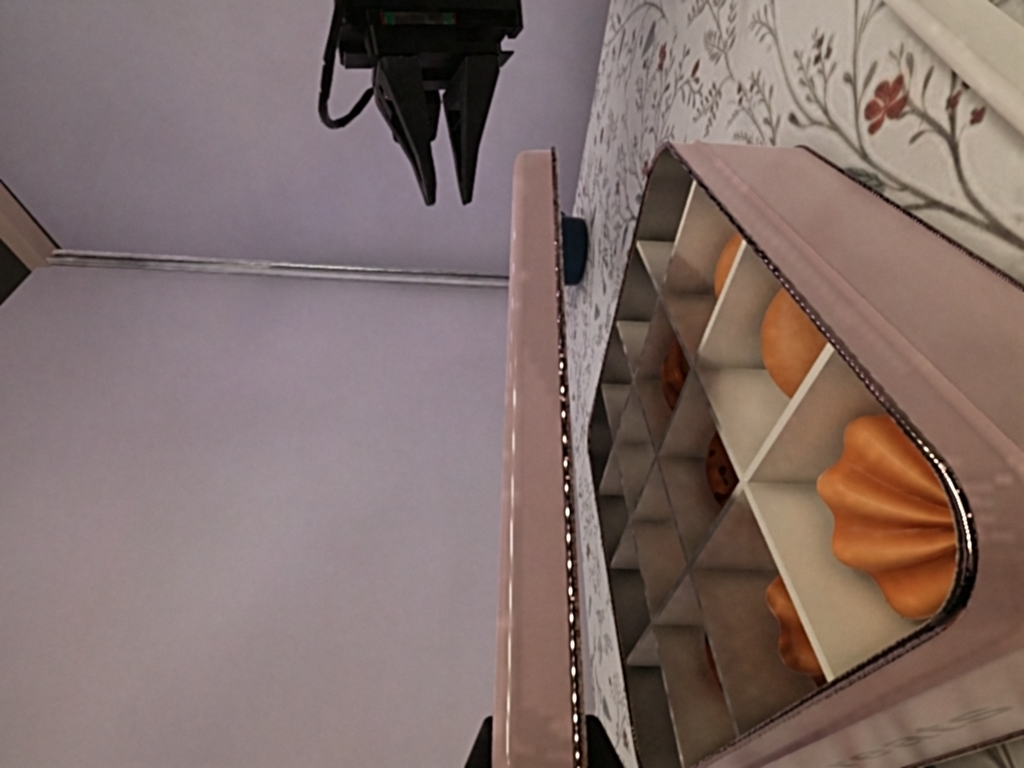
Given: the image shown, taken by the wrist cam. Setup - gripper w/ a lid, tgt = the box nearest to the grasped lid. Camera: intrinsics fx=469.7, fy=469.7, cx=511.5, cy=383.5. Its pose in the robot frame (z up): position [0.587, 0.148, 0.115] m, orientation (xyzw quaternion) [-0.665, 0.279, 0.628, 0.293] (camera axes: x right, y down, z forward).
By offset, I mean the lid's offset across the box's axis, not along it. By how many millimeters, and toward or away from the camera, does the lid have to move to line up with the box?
7 mm toward the camera.

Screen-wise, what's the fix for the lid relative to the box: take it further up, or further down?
Take it further up on the screen.

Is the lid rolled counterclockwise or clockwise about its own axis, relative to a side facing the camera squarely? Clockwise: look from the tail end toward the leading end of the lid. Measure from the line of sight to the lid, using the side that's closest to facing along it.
counterclockwise

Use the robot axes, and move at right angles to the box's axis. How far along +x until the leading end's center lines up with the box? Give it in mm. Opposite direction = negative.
14

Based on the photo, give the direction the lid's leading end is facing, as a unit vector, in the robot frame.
[0.10, -0.04, -0.99]

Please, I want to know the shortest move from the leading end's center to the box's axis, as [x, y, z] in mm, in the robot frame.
[14.2, 6.5, 0.0]

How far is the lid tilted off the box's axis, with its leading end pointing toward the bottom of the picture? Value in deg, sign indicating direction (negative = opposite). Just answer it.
-1.8

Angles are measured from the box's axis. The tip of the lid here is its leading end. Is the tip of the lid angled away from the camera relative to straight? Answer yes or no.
no

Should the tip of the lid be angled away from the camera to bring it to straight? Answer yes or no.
yes

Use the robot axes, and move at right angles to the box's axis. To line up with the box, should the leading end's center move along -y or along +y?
+y

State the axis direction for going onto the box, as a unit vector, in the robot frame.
[0.00, 0.00, -1.00]

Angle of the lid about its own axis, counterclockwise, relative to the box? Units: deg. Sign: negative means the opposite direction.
-15.1

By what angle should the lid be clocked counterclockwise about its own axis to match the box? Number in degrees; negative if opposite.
15.1
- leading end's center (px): x=556, y=488
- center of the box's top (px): x=651, y=455
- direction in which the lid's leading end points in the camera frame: [1.00, -0.01, -0.06]
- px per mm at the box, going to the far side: 0.9
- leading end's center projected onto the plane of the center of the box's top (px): x=646, y=491
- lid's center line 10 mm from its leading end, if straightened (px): x=531, y=487
